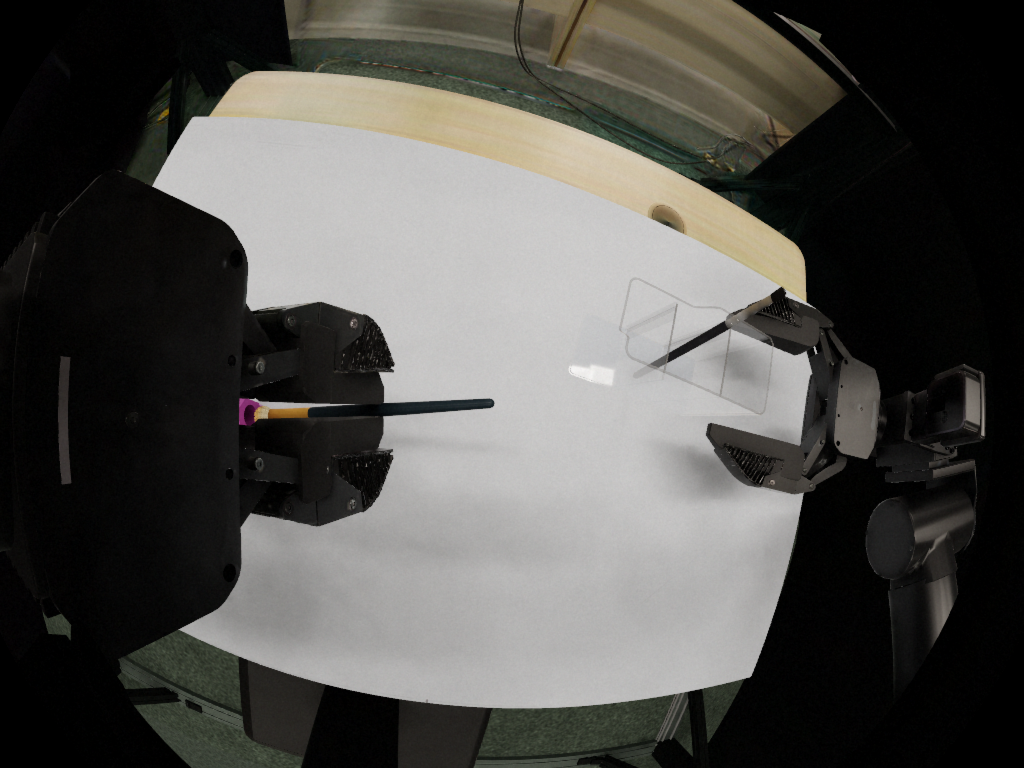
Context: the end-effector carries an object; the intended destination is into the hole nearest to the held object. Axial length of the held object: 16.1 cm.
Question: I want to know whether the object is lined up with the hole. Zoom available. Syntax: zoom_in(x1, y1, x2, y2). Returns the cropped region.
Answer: zoom_in(200, 370, 300, 470)
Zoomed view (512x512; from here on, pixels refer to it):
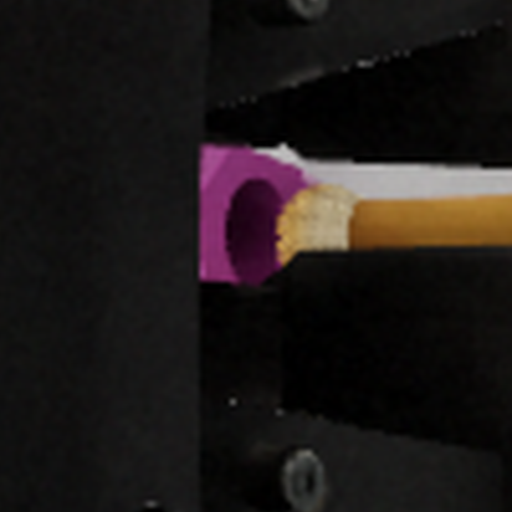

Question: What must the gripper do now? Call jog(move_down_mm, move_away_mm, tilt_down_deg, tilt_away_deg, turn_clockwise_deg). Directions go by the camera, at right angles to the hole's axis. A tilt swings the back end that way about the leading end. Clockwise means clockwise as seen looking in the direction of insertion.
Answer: jog(-0.4, -3.6, 0, 0, 0)

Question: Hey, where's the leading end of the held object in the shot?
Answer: (288, 235)

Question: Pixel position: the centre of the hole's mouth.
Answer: (257, 234)

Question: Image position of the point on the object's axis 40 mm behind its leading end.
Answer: (500, 225)

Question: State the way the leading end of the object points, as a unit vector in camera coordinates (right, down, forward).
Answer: [-0.97, 0.07, 0.22]

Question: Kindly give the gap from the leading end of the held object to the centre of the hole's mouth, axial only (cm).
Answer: 0.23 cm

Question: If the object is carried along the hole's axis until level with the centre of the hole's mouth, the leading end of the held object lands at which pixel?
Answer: (277, 236)

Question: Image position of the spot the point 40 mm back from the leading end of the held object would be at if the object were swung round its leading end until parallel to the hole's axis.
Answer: (498, 224)
